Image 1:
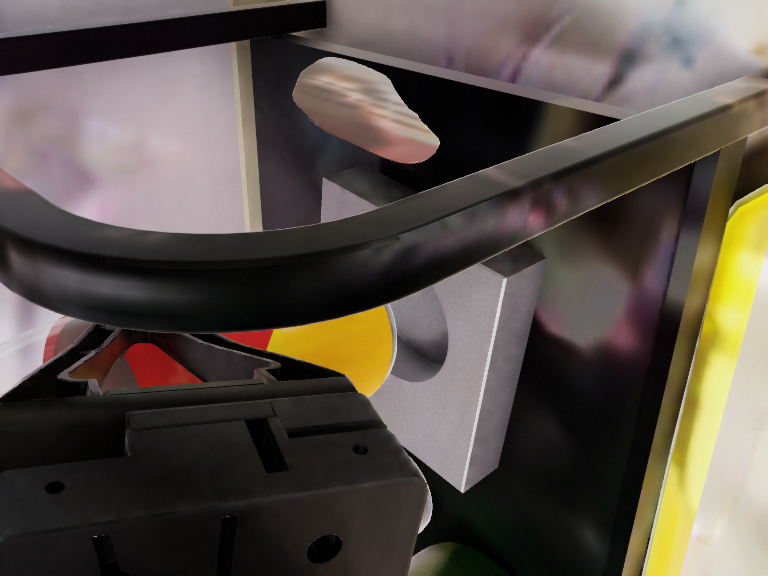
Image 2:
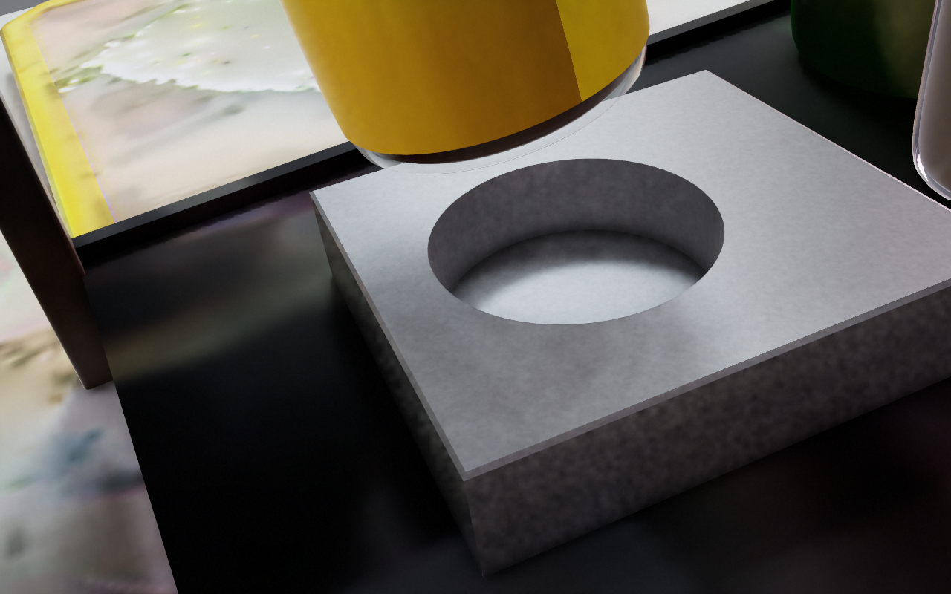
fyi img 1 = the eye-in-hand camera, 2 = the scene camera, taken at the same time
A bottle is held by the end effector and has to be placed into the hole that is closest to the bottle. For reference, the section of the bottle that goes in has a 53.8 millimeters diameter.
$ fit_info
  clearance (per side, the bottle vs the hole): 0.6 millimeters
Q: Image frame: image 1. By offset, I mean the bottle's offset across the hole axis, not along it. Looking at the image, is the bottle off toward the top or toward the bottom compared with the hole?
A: It's off toward the top of the image.
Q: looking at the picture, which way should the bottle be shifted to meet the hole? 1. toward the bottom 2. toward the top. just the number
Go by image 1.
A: 1
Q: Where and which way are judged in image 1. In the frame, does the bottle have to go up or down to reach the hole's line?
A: It has to go down in the frame.
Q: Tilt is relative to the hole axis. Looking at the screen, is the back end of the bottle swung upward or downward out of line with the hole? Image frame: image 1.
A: upward
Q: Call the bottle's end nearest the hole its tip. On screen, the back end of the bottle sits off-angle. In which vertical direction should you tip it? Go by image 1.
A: Down
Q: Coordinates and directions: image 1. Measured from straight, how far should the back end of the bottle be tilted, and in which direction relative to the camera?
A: 9.9°, away from the camera
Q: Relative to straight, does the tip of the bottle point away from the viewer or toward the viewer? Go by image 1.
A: away
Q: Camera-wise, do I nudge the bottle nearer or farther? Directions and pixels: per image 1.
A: farther
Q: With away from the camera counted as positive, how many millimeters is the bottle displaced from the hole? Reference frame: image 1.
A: -9 mm
